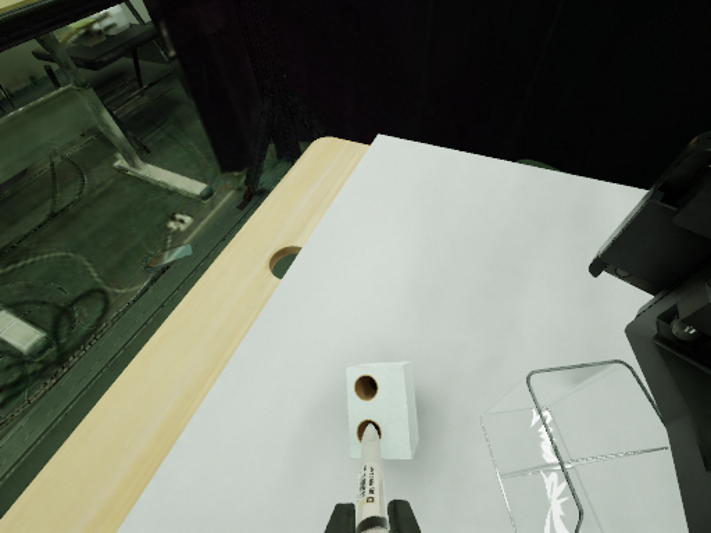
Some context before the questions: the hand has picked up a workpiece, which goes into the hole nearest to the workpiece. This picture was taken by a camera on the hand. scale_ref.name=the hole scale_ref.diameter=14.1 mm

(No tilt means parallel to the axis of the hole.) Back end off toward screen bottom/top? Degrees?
Toward screen bottom, 6.6°
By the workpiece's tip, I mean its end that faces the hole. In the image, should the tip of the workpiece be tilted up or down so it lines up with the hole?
down
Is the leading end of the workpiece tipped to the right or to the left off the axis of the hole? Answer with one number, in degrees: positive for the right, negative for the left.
-12.9
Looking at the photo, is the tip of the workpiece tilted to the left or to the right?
To the left.
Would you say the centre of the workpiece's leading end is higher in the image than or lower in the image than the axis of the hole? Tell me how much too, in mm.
higher, 4 mm
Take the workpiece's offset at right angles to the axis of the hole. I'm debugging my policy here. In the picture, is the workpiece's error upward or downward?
Upward
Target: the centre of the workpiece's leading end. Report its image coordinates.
[370, 426]
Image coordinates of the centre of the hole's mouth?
[368, 433]
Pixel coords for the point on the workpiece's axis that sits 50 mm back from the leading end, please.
[371, 468]
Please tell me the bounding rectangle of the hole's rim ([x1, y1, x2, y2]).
[357, 420, 380, 446]
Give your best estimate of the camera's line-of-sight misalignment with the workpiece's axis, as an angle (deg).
19.5°
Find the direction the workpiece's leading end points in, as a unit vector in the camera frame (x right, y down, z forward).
[0.04, 0.11, 0.99]
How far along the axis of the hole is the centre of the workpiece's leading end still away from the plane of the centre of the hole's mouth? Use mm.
3 mm
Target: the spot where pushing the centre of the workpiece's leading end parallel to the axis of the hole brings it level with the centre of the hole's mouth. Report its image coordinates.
[371, 425]
